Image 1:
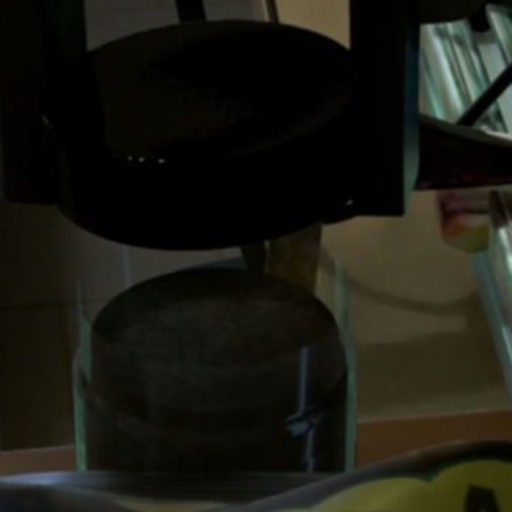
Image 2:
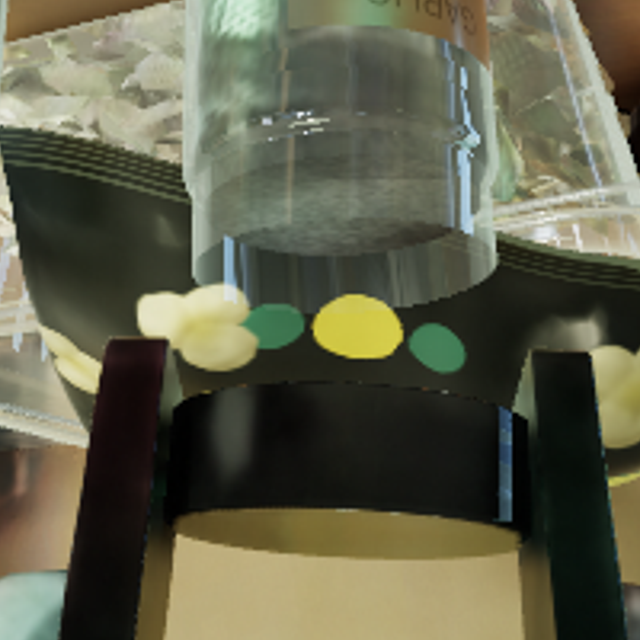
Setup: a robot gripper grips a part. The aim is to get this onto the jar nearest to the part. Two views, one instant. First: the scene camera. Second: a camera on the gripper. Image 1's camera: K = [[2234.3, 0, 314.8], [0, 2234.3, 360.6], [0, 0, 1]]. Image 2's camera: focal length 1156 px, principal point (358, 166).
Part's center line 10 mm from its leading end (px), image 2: (348, 511)
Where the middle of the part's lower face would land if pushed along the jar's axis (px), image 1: (215, 338)
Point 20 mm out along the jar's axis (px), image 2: (348, 359)
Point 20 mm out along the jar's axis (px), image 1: (212, 219)
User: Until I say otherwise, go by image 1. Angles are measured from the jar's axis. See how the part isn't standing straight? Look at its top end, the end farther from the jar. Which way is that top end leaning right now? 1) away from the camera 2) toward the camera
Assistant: 1
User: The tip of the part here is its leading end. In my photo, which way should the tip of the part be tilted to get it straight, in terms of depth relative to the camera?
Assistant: Away from the camera
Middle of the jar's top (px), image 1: (214, 336)
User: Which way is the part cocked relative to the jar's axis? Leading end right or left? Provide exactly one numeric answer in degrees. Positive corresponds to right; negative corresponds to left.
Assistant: 5
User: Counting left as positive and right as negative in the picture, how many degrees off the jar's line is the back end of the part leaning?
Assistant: 5°
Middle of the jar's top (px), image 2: (342, 210)
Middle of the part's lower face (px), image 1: (212, 170)
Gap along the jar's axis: 28 mm
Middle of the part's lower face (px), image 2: (352, 427)
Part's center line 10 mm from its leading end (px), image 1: (204, 106)
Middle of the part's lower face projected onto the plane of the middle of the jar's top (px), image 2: (344, 212)
